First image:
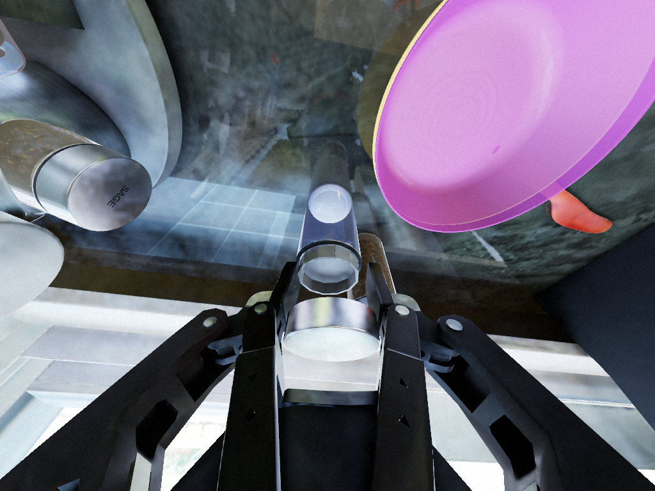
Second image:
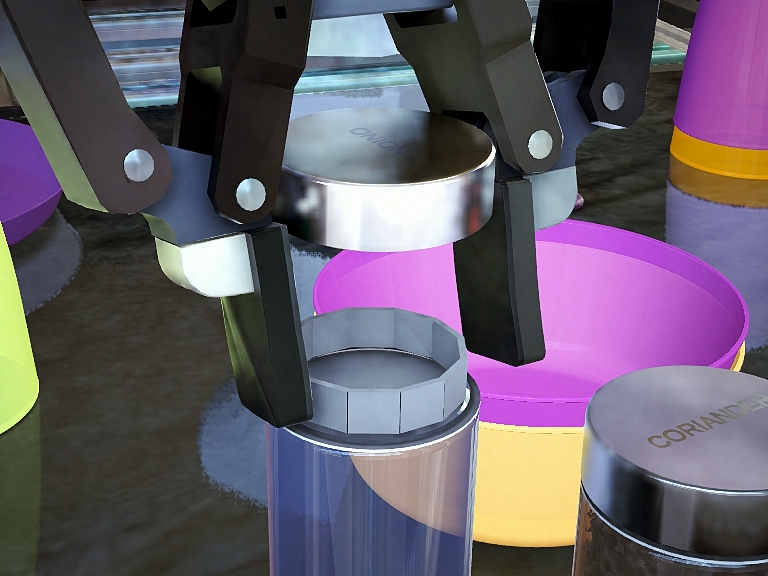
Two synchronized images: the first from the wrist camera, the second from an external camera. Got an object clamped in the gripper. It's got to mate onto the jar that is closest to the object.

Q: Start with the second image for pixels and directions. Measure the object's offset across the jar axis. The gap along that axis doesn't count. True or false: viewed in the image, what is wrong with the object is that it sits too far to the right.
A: True
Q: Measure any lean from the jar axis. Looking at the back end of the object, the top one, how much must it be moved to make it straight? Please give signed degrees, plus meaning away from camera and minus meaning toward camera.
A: +2°
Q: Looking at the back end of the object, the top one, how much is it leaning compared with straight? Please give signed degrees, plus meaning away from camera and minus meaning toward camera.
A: -2°
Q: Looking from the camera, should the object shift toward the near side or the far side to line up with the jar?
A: Near side
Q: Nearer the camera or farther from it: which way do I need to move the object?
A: Nearer the camera.
